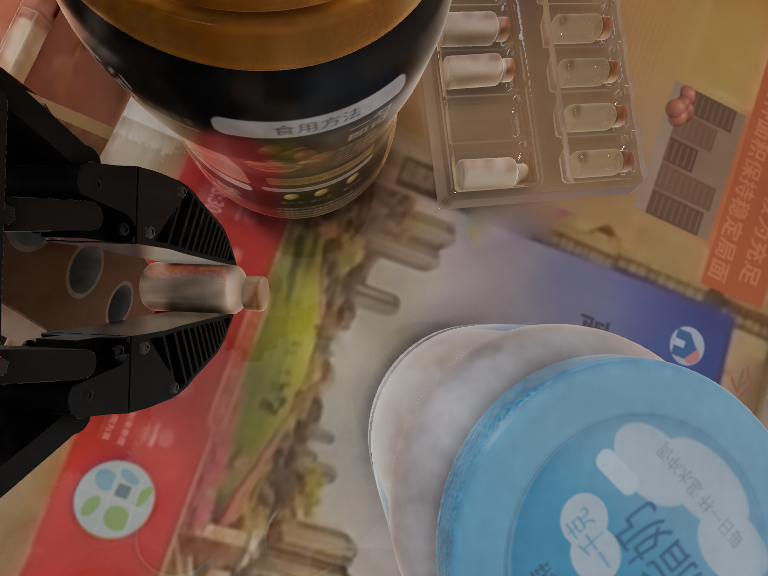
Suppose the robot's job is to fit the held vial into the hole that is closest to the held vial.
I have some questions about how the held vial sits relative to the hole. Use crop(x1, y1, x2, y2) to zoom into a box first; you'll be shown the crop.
crop(0, 70, 360, 430)
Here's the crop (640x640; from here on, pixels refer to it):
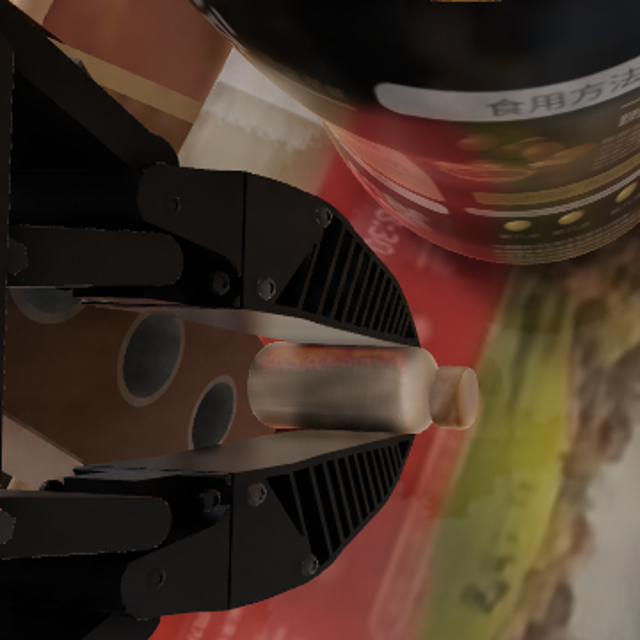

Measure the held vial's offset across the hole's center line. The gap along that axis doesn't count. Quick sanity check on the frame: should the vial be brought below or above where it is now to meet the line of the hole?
Above

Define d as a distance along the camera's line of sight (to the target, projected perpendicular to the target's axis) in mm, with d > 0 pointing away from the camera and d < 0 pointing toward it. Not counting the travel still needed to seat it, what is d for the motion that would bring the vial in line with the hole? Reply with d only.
3.9

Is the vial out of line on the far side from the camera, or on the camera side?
On the camera side, 3.9 mm.

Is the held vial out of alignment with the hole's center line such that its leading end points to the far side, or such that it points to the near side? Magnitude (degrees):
far side, 12°

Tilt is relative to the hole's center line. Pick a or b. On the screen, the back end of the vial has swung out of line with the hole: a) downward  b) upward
b

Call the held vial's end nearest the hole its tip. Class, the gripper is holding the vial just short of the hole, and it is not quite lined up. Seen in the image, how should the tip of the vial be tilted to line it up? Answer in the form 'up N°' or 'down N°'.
up 10°

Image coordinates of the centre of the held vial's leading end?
[271, 384]

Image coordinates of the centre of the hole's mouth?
[153, 354]

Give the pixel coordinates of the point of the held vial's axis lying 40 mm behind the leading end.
[433, 391]

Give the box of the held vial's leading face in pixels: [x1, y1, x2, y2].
[243, 342, 295, 426]

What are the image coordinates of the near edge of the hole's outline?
[126, 348]

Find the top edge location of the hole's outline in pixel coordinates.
[167, 311]

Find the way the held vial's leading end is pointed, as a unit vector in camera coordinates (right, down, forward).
[-1.00, -0.04, 0.07]

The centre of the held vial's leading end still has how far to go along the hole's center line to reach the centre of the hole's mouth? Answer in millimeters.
29.4 mm

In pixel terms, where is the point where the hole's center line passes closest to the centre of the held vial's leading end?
[278, 383]

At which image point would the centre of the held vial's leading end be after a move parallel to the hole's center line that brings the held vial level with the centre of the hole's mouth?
[143, 354]

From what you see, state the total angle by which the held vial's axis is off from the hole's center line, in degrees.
15°
